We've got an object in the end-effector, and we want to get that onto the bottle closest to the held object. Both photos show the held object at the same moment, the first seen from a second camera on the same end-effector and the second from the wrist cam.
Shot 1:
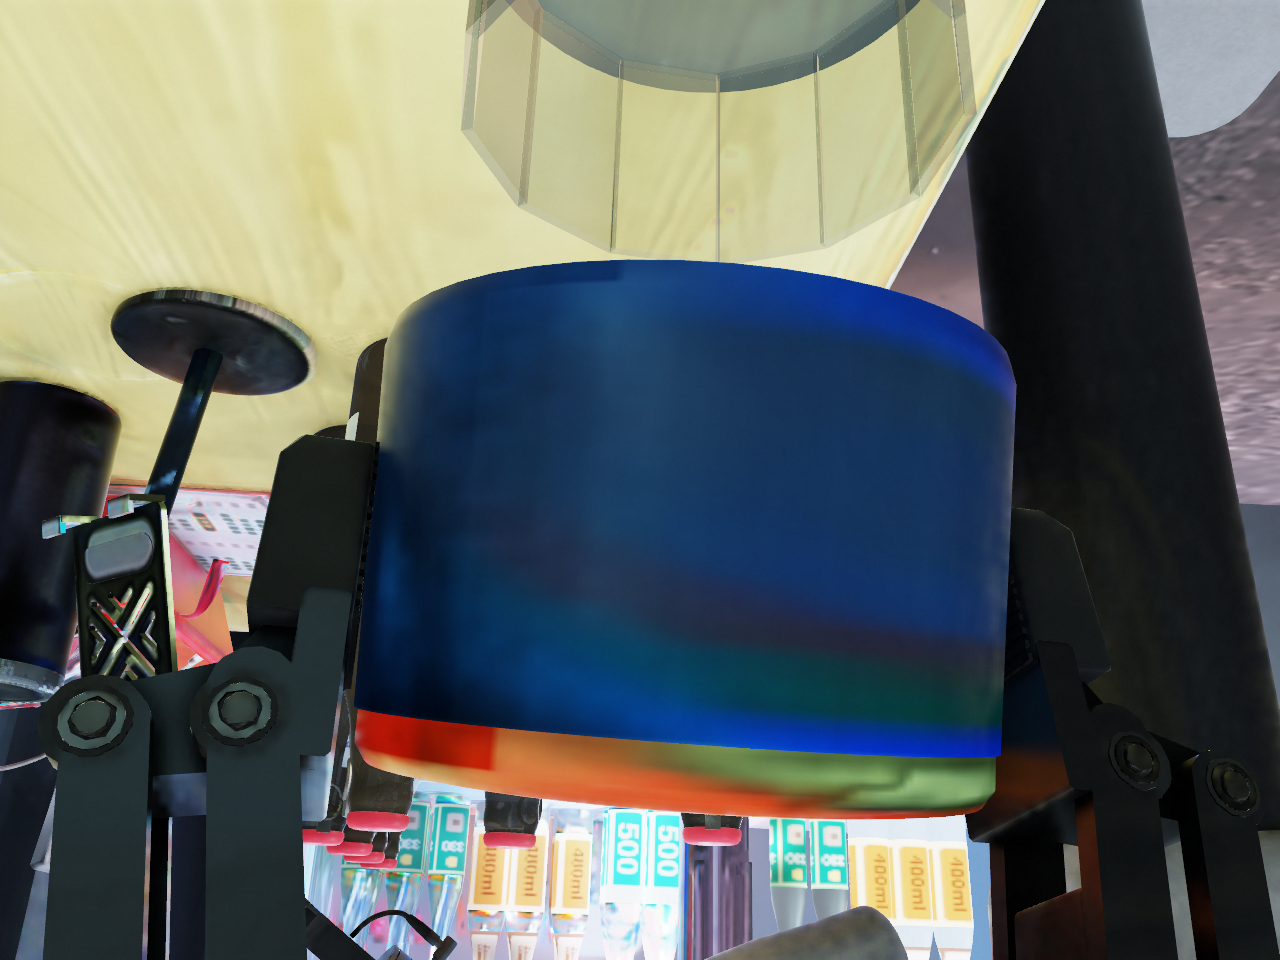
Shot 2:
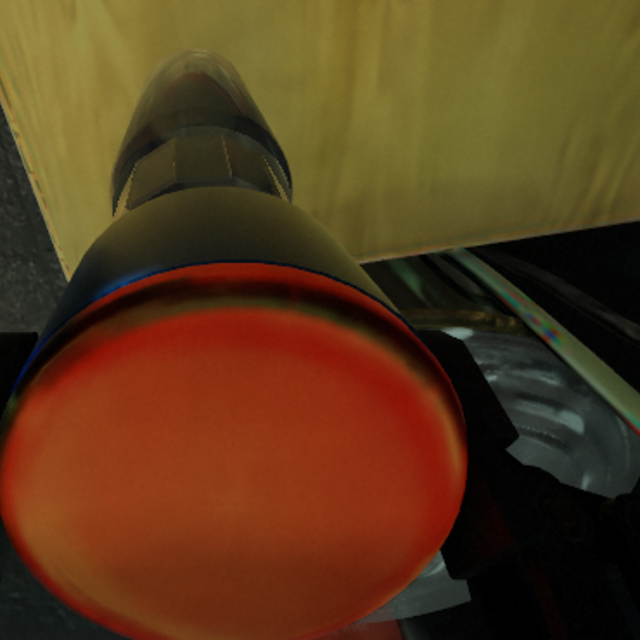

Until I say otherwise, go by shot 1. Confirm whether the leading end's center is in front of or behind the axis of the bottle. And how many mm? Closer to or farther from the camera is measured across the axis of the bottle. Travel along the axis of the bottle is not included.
Behind, 4.3 mm
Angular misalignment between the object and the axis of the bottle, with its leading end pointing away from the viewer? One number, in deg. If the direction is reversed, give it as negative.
-12
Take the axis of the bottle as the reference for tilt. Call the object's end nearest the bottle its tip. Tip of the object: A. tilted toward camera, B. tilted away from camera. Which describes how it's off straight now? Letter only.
A
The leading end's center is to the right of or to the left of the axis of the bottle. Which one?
Left
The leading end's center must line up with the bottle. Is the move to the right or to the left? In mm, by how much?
Right, 1.7 mm
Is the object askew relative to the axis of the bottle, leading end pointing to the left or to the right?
Right
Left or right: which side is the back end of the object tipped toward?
Left
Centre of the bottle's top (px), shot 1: (714, 123)
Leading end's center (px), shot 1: (695, 374)
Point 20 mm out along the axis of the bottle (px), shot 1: (713, 277)
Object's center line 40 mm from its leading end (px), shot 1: (670, 769)
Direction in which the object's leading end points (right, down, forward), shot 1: [0.07, -0.98, 0.18]
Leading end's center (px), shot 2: (214, 328)
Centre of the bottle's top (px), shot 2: (206, 266)
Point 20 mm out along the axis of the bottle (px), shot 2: (209, 315)
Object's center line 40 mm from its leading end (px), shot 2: (232, 496)
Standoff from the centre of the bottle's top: 29.1 mm
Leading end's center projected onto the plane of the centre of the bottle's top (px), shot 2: (207, 253)
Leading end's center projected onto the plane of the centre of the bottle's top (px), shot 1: (698, 148)
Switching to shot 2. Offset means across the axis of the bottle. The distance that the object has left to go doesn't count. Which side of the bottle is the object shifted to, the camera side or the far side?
The camera side, 4.5 mm.
